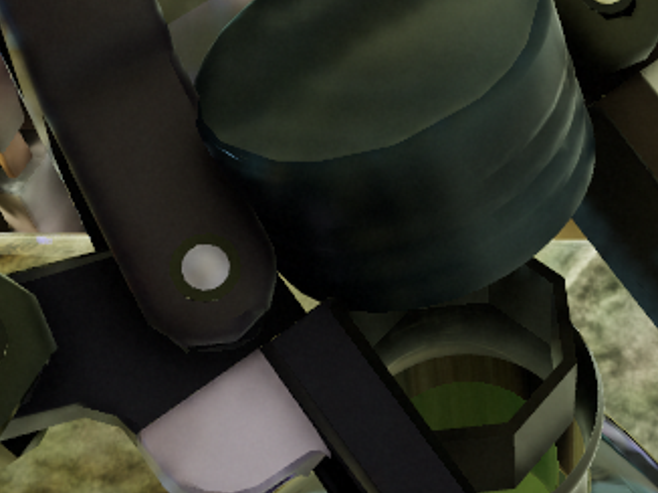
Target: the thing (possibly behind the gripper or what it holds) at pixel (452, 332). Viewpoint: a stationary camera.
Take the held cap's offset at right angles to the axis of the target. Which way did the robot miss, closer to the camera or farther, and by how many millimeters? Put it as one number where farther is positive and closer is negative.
+3 mm
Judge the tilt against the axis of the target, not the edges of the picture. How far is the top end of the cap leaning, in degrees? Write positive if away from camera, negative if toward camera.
+15.4°
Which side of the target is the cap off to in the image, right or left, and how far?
Left, 1 mm
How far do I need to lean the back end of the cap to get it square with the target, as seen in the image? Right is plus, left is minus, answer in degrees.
13.9°
